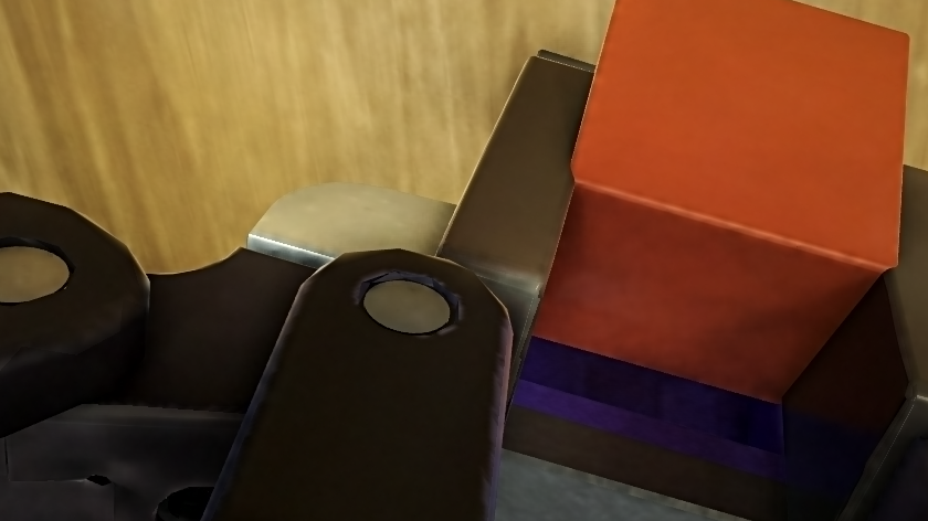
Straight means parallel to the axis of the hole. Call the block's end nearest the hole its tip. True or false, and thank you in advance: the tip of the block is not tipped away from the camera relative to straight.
False

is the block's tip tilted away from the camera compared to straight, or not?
yes

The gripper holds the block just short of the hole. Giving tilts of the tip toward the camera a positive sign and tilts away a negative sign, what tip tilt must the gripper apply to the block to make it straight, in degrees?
+24°

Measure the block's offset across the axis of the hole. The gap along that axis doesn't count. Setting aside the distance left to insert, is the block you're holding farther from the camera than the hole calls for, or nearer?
Nearer

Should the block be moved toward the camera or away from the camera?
away from the camera

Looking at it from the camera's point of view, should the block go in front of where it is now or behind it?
behind
